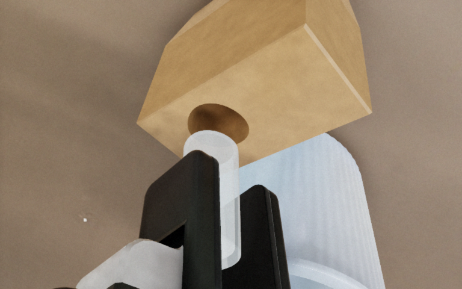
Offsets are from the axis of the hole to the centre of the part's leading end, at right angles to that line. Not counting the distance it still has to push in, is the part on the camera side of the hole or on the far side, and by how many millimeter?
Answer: On the far side, 6.6 mm.
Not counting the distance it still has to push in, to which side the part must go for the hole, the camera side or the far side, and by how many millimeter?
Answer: To the camera side, 6.6 mm.
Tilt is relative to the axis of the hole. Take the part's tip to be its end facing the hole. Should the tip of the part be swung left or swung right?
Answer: It should be swung right.
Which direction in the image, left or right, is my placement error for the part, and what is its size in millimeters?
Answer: Left, 0.7 mm
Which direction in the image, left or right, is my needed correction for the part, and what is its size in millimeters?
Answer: Right, 0.7 mm
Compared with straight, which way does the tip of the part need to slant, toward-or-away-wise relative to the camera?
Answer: Toward the camera
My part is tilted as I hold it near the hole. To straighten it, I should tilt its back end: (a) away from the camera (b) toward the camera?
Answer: a
